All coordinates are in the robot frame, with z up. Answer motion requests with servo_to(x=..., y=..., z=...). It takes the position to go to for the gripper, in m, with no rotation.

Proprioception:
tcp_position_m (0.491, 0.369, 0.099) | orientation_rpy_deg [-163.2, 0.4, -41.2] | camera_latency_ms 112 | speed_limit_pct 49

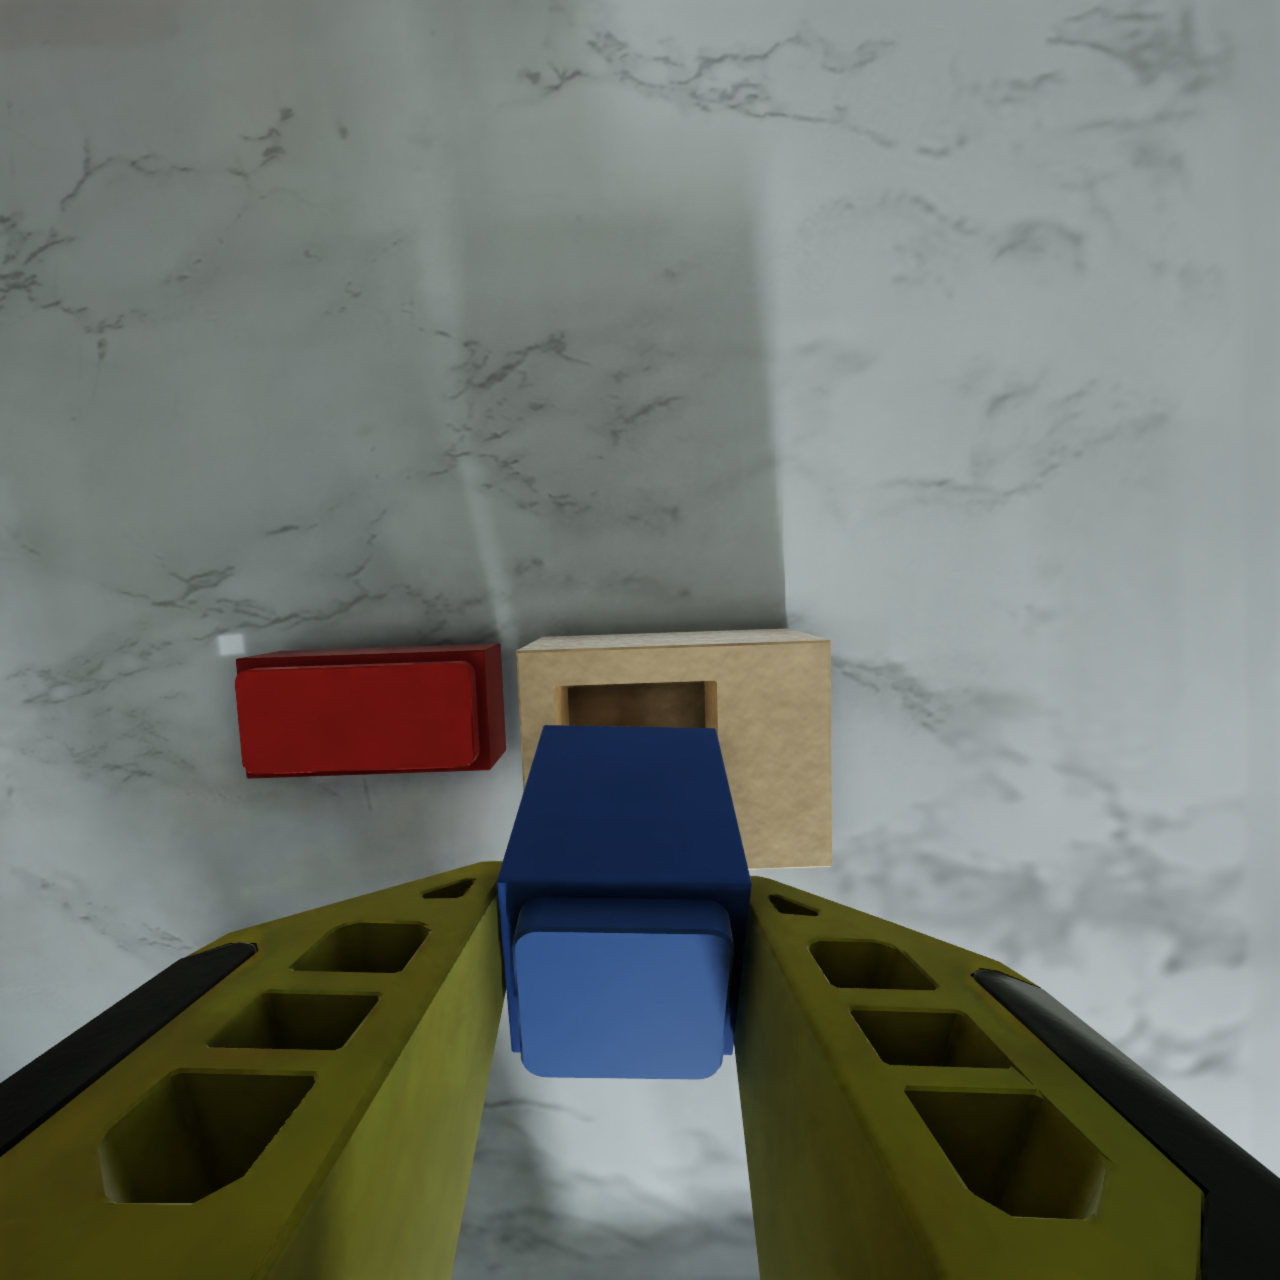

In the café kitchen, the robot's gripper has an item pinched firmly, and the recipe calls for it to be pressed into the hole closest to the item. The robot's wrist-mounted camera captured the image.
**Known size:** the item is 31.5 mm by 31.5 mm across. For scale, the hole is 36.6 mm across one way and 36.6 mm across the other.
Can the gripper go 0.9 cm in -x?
servo_to(x=0.482, y=0.369, z=0.099)

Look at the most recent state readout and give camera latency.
112 ms
